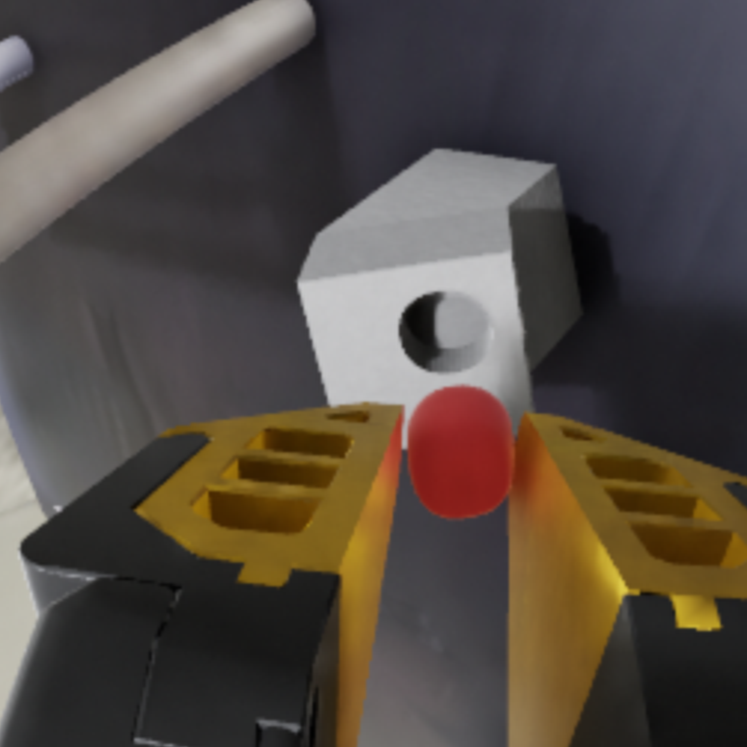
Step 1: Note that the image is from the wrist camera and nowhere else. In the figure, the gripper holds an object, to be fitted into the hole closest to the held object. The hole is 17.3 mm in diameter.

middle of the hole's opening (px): (445, 333)
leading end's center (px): (460, 433)
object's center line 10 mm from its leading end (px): (460, 460)
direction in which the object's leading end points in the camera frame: [0.01, -0.39, 0.92]
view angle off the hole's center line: 28 degrees
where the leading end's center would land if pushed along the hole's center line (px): (462, 331)
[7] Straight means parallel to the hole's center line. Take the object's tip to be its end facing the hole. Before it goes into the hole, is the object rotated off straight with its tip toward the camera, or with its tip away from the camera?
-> It's rotated with its tip away from the camera.
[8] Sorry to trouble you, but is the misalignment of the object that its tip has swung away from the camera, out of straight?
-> Yes
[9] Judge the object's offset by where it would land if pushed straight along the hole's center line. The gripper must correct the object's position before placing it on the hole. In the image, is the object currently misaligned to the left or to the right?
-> To the right
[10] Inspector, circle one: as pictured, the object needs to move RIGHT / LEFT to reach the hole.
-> Left
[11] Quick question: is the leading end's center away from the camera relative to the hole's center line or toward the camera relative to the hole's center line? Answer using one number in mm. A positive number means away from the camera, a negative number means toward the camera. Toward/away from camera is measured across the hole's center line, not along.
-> -0.4
